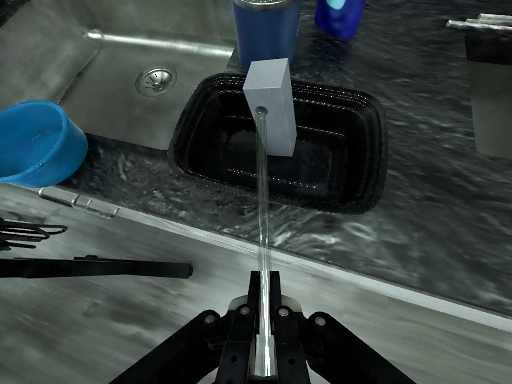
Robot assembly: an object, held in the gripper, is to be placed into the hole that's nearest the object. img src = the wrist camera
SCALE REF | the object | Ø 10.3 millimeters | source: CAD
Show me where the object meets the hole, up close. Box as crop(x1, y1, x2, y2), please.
crop(190, 60, 290, 160)
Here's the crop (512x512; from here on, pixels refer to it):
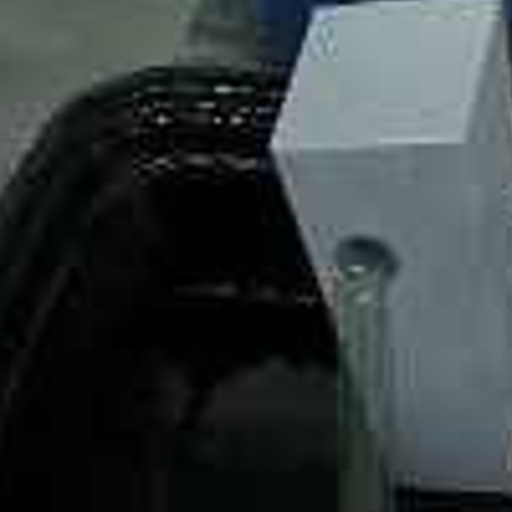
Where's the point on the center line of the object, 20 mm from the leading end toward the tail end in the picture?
(364, 373)
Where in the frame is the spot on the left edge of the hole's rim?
(334, 252)
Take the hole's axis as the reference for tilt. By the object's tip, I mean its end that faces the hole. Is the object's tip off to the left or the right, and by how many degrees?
The left, 14°
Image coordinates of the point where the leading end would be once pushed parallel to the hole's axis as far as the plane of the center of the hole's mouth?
(366, 265)
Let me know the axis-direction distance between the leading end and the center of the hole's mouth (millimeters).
3.8
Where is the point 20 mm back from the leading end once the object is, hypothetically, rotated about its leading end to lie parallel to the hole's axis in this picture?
(337, 367)
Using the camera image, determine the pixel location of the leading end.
(361, 280)
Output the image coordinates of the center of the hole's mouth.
(366, 262)
